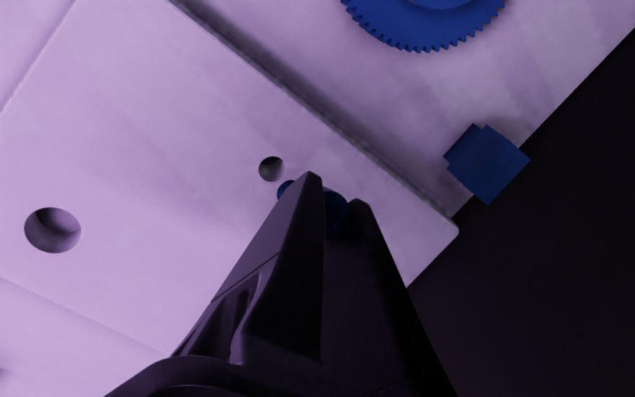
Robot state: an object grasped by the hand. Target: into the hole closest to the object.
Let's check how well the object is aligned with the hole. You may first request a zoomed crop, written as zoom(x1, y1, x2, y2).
zoom(240, 120, 350, 230)
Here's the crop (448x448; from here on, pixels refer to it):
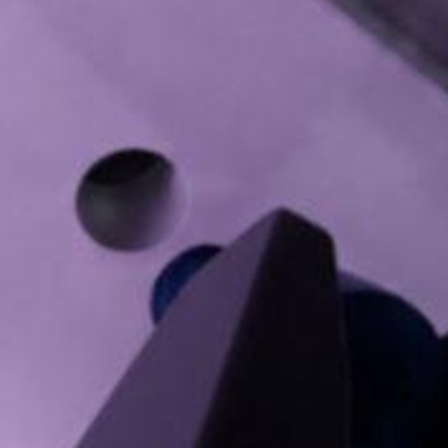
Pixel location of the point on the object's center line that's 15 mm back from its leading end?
(277, 342)
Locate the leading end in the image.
(202, 298)
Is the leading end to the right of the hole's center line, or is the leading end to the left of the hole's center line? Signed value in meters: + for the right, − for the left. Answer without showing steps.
0.0027
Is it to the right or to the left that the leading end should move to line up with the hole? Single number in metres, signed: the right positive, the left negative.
-0.0027
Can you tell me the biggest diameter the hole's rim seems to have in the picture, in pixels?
111 px
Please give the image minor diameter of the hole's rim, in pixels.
100 px
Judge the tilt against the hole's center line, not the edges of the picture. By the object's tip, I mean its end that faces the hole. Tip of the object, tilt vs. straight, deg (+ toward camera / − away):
-10°
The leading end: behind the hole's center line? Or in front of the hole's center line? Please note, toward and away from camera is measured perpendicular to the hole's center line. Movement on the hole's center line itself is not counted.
in front
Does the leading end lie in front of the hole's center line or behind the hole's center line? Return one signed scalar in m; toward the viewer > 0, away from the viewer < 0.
0.0011
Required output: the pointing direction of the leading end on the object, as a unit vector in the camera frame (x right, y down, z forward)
[-0.38, -0.20, 0.90]
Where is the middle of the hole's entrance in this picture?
(132, 201)
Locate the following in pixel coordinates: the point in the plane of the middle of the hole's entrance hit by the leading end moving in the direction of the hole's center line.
(160, 179)
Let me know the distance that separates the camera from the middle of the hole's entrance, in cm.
18.5 cm
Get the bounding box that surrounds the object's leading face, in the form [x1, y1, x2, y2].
[148, 242, 254, 353]
